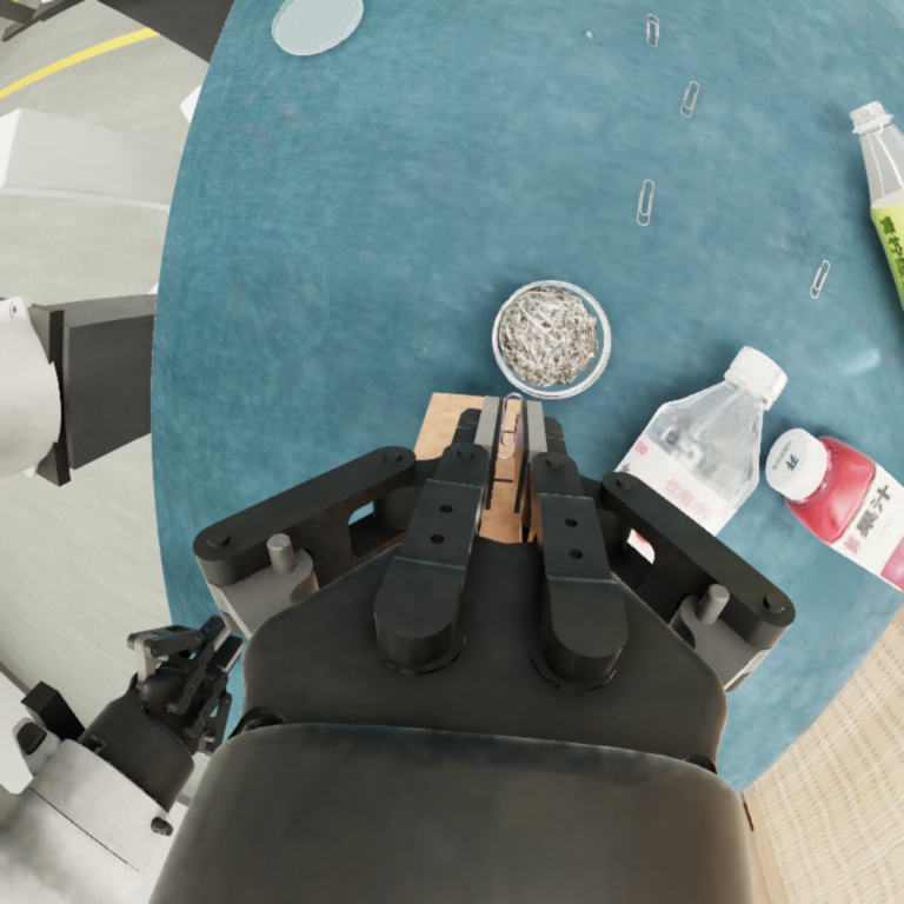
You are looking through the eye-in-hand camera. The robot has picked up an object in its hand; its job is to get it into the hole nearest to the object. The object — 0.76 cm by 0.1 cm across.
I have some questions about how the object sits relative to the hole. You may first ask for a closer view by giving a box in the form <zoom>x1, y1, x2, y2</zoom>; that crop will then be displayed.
<zoom>440, 370, 580, 510</zoom>
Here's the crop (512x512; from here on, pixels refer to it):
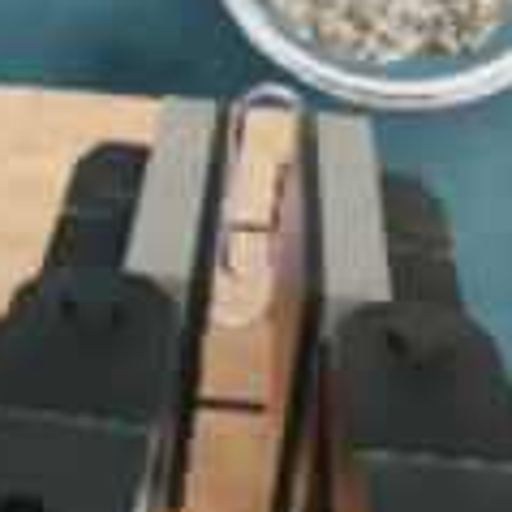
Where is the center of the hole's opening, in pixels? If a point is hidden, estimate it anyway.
(223, 404)
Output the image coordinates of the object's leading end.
(237, 328)
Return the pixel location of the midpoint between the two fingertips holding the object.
(252, 230)
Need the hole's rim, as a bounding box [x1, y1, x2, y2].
[183, 396, 263, 413]
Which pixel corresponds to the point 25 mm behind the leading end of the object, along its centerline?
(264, 120)
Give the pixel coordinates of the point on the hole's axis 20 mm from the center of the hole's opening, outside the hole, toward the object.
(241, 244)
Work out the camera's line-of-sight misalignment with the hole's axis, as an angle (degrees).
50°
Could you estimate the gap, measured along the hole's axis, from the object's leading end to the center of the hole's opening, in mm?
6.3 mm
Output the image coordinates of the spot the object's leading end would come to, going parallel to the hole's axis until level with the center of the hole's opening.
(231, 375)
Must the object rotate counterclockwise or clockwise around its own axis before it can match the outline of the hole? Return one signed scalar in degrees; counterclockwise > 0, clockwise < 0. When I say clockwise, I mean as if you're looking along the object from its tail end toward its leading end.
0
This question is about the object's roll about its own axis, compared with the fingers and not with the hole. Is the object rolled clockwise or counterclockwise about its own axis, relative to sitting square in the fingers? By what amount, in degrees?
counterclockwise, 1°
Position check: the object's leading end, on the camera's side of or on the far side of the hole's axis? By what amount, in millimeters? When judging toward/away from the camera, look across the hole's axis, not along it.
far side, 5.0 mm
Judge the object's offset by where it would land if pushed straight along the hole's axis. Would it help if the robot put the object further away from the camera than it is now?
No
